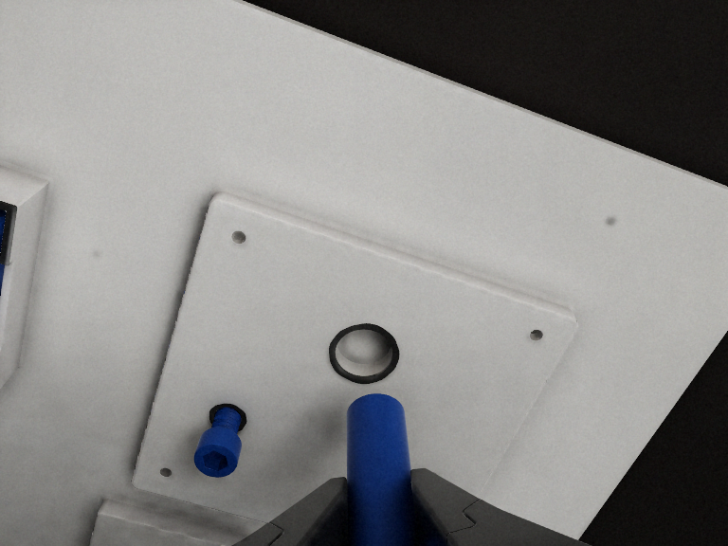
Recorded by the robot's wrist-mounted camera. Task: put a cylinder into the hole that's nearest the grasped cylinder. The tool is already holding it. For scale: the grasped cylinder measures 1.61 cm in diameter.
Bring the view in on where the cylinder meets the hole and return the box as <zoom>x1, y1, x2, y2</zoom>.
<zoom>240, 226, 560, 546</zoom>
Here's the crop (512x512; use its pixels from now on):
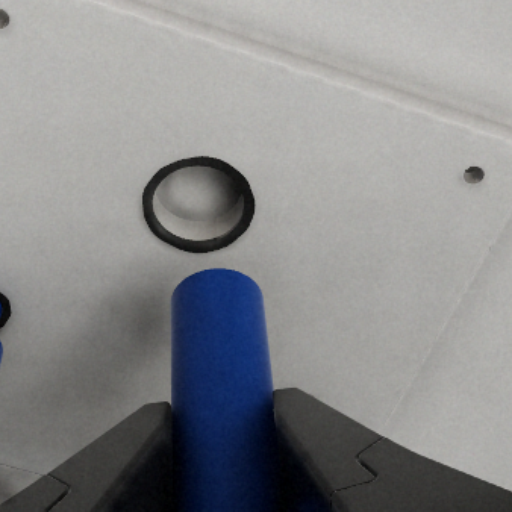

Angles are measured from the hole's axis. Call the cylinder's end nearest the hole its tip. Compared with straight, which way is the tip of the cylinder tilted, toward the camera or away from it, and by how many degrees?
Toward the camera, 5°

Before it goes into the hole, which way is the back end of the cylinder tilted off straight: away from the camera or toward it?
The back end is tilted 5° away from the camera.

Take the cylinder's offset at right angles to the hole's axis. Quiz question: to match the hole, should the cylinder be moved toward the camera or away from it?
Toward it

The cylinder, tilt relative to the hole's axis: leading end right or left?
left
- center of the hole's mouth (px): (198, 205)
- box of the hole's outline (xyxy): [152, 166, 243, 242]
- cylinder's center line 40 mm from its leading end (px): (229, 500)
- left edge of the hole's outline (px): (152, 205)
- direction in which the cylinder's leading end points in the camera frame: [-0.03, -0.53, 0.85]
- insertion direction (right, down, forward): [0.01, -0.45, 0.89]

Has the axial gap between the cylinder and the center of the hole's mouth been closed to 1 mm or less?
no
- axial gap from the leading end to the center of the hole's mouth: 19.9 mm
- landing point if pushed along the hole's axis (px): (215, 234)
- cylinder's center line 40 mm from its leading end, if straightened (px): (219, 483)
